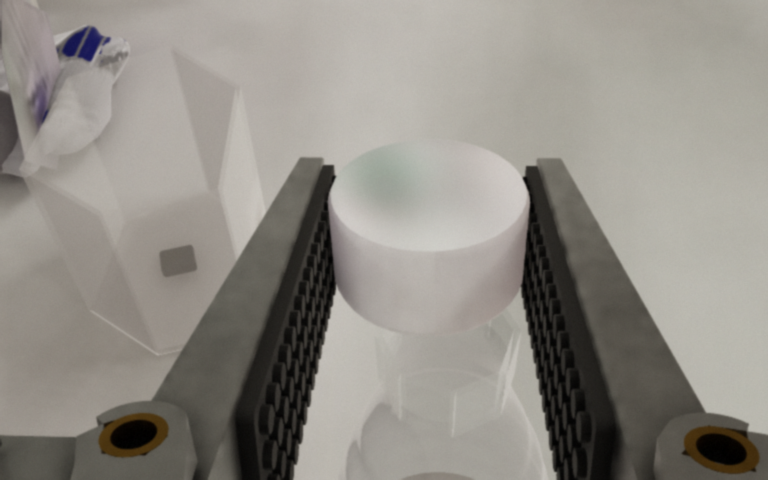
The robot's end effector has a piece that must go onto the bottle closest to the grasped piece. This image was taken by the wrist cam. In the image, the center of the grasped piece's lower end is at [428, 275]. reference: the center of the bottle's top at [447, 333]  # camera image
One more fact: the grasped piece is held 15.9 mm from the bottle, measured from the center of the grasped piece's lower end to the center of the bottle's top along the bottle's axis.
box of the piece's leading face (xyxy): [336, 220, 521, 340]
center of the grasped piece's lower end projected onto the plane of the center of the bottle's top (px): [427, 327]
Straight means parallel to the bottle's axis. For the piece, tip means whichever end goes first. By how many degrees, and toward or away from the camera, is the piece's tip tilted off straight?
10 degrees, toward the camera.
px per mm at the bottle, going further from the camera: 4.3
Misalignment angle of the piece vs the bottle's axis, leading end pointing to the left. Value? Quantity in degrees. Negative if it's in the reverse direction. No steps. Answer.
-1
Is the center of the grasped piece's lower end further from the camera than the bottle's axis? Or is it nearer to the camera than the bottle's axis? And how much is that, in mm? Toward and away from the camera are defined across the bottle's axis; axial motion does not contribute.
further, 1.2 mm
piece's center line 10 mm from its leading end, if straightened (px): [428, 238]
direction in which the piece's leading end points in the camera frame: [0.03, 0.79, 0.62]
